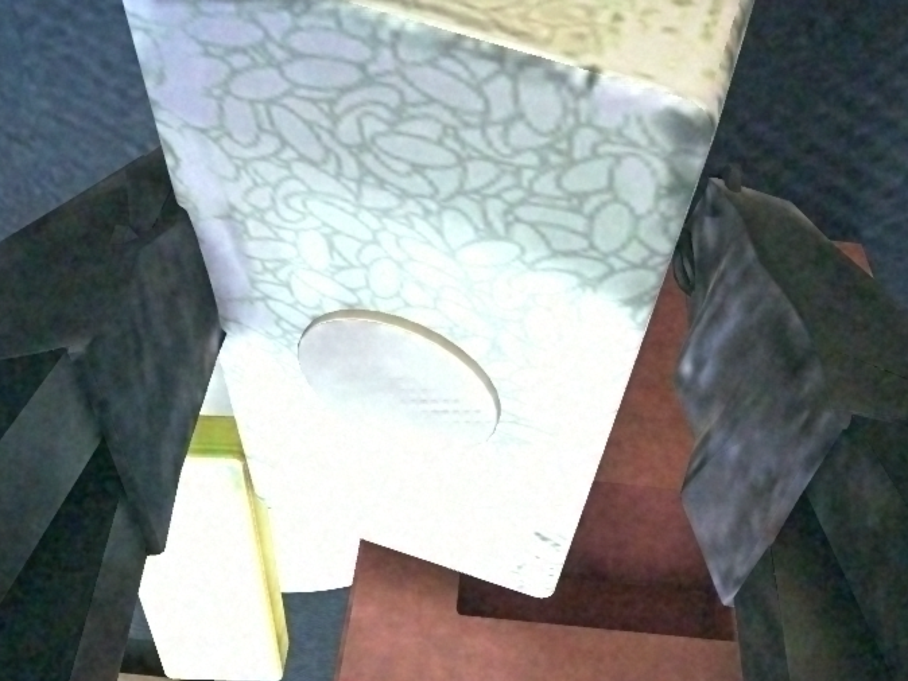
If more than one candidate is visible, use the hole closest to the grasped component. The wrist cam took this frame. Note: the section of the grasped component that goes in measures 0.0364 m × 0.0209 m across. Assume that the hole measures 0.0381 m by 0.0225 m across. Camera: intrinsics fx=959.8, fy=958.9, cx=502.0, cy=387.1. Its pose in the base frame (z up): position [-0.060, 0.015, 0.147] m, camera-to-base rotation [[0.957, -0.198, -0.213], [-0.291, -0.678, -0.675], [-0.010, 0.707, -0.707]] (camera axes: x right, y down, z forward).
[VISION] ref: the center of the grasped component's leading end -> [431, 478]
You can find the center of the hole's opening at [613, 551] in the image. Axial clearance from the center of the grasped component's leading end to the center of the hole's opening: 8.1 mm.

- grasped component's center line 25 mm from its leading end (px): [435, 357]
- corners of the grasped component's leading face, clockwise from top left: [329, 369], [596, 453], [548, 603], [256, 505]
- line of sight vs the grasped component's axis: 29°
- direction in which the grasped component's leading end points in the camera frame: [-0.07, 0.56, 0.83]
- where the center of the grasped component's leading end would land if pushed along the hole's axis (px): [428, 519]
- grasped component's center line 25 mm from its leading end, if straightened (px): [444, 323]

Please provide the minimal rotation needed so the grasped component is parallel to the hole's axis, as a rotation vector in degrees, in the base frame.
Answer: [-10, 4, -1]

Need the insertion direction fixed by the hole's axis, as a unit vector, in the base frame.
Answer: [-0.39, -0.92, 0.00]

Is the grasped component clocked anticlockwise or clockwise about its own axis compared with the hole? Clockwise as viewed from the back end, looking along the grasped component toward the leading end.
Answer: clockwise

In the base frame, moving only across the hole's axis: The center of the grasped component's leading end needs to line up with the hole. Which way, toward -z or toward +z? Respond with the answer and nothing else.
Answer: +z

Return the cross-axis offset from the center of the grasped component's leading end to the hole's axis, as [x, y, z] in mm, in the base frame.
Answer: [21.7, -9.1, 3.0]

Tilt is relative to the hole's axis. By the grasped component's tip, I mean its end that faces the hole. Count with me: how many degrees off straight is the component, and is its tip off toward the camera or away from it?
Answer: 11 degrees, away from the camera.

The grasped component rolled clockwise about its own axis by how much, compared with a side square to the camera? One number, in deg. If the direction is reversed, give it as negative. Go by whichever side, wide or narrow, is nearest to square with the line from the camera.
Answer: 19

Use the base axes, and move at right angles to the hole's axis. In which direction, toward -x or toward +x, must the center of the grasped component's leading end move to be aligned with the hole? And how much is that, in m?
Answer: +x, 0.0217 m

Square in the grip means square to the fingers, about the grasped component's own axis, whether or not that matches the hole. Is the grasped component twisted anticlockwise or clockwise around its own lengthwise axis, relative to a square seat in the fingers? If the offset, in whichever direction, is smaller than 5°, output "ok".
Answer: clockwise
